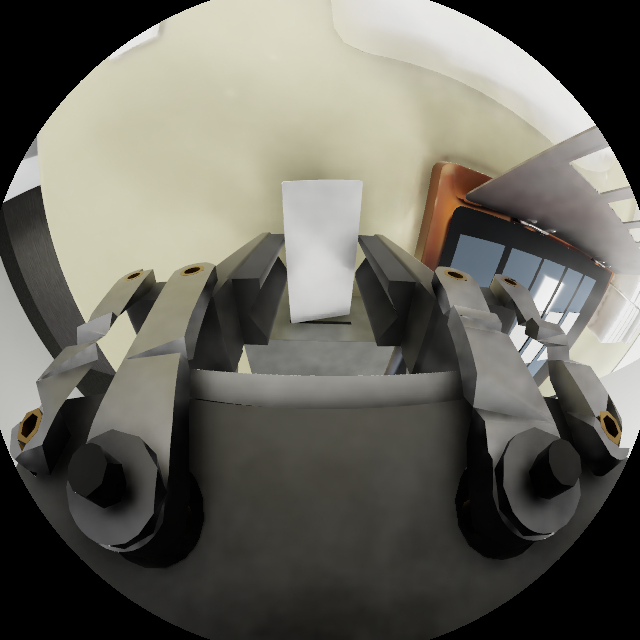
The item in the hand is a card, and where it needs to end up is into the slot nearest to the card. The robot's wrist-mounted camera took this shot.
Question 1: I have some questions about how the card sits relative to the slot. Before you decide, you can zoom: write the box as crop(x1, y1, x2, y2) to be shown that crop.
crop(230, 150, 450, 370)
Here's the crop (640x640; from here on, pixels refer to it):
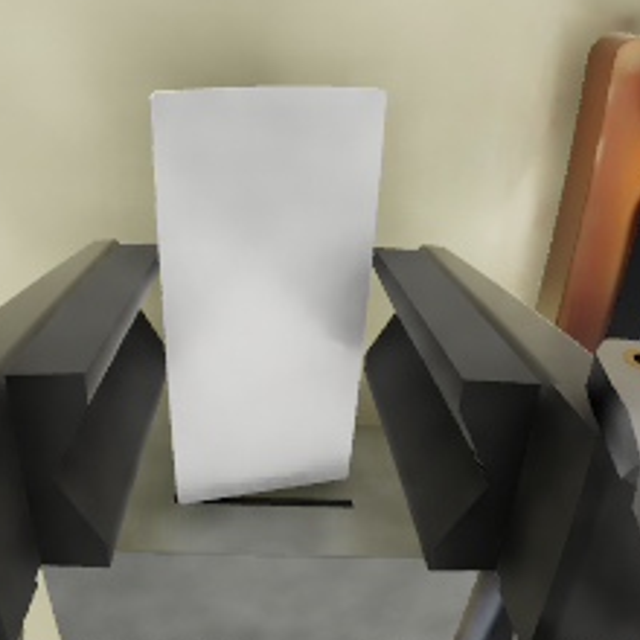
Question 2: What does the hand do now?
Swing the card's back end 2° away from the camera, pivoting on its leading end. Roll it 14° clockwise, as seen from its back end. Shift the card 1.5 mm towards the camera. Then slide it straight in.
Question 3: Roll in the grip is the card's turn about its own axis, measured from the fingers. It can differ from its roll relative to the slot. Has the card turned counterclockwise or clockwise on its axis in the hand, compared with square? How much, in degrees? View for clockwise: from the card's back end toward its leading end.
counterclockwise, 14°
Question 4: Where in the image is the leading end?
(264, 489)
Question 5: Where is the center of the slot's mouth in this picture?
(263, 501)
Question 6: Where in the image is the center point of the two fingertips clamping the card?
(268, 307)
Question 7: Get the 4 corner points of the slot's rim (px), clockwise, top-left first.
(173, 495), (352, 499), (353, 507), (172, 503)
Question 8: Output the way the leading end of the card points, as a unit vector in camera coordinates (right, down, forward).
[-0.01, 0.75, 0.66]
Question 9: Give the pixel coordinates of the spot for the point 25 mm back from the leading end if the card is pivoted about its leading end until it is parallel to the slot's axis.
(270, 377)
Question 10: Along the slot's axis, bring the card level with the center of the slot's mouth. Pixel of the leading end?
(264, 496)
